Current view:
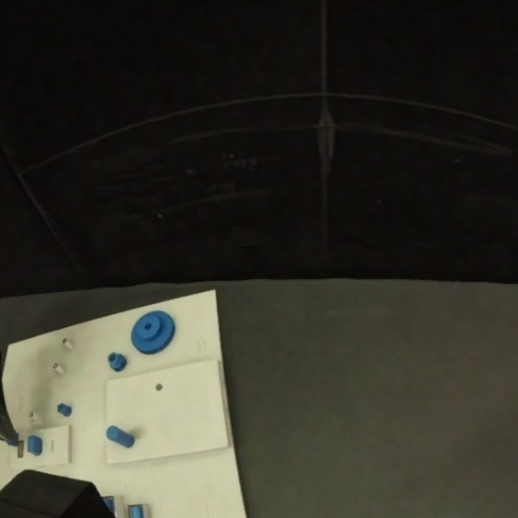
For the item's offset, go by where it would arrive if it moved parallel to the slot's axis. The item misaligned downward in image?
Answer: No

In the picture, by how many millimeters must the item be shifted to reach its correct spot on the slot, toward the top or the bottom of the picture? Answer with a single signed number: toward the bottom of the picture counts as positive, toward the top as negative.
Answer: +9.4 mm

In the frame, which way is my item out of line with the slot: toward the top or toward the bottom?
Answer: top
